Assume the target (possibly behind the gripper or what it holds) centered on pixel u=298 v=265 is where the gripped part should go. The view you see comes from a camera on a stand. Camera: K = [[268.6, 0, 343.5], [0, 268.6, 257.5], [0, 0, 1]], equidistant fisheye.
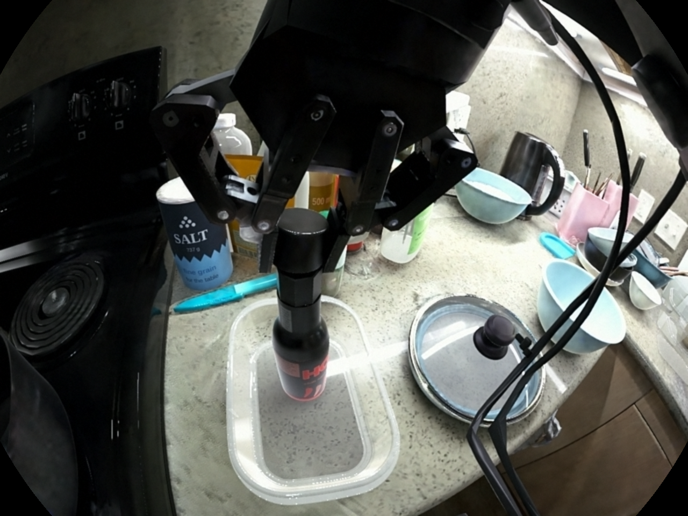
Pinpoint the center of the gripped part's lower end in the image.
(296, 256)
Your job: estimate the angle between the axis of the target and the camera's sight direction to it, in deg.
50 degrees
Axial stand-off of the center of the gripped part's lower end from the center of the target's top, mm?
3.3 mm
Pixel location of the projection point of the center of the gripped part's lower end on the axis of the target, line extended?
(298, 260)
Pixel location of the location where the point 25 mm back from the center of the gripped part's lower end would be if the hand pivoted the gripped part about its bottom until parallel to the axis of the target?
(296, 220)
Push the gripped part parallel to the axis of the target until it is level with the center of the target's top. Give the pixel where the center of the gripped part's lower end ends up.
(296, 260)
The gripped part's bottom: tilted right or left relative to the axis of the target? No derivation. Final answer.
Left
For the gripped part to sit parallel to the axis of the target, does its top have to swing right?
No
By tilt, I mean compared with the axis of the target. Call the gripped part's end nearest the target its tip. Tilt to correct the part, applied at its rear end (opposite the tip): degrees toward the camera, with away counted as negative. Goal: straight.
2°
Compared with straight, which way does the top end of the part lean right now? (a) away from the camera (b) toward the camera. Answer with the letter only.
a
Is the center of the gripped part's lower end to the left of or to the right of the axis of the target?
Left
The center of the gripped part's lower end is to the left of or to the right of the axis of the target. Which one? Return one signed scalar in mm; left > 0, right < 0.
1.6
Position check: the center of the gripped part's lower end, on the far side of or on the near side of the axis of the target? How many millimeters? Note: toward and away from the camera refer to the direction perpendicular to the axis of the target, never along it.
Far side, 4.6 mm
